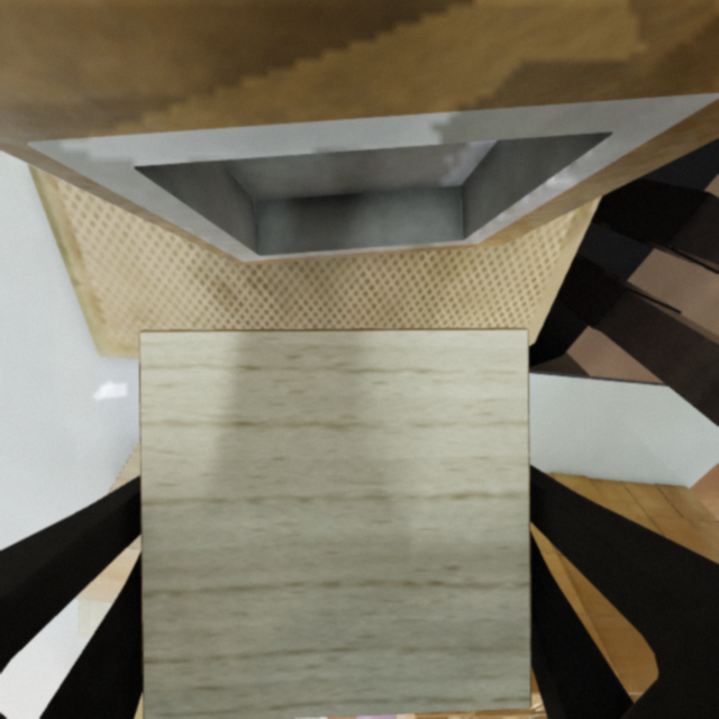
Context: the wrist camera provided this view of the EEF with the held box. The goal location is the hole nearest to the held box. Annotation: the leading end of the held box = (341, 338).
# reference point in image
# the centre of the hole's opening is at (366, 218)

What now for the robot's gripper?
Swing the held box's tail end 4° to the right and 6° further from the camera, pivoting on its leading end. Move the held box 10.8 mm to the right and 8.1 mm nearer to the camera. Then slide it straight in.
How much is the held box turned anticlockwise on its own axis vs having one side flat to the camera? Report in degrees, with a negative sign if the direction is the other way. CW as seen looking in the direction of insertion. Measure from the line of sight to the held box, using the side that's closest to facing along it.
1
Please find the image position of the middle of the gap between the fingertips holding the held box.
(341, 460)
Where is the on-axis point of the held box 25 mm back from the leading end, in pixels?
(341, 414)
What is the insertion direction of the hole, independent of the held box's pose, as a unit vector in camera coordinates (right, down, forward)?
[-0.08, -0.99, -0.11]
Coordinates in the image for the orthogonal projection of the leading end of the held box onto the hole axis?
(374, 337)
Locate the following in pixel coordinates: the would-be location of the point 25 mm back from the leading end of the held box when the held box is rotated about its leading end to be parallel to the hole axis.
(347, 412)
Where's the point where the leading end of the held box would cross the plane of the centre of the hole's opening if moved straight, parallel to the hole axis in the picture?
(331, 228)
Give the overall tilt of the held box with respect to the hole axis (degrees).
7
